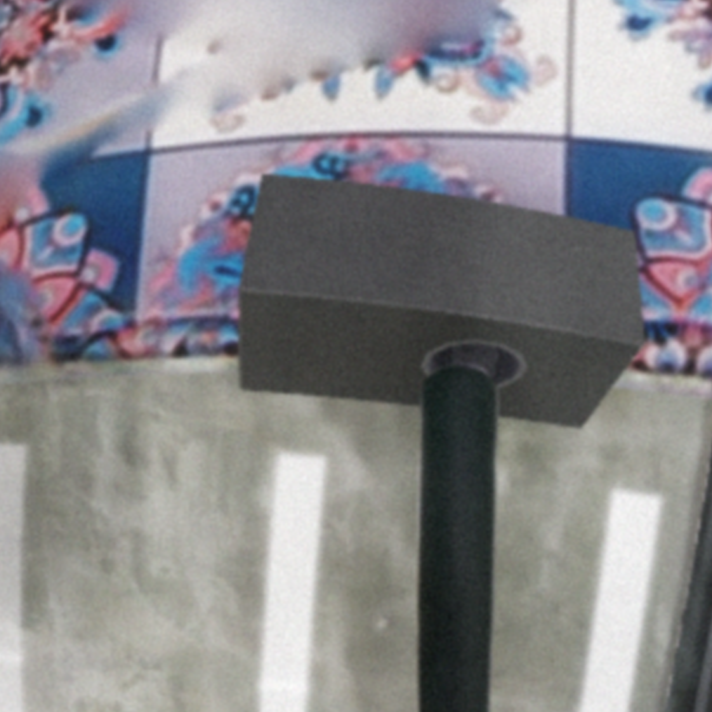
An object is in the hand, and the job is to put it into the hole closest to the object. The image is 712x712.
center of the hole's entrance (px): (474, 366)
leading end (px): (460, 372)
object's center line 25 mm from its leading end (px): (456, 498)
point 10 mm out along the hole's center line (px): (473, 410)
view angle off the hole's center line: 56 deg
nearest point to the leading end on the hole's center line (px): (473, 403)
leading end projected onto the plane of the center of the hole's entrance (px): (461, 333)
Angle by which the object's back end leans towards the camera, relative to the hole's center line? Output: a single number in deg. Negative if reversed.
0
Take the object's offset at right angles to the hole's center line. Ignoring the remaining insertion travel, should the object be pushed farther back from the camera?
Yes.
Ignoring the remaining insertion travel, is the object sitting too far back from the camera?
No.
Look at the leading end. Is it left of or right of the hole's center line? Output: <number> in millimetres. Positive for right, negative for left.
-2.5
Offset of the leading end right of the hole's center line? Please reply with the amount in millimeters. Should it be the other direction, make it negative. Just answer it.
-2.5
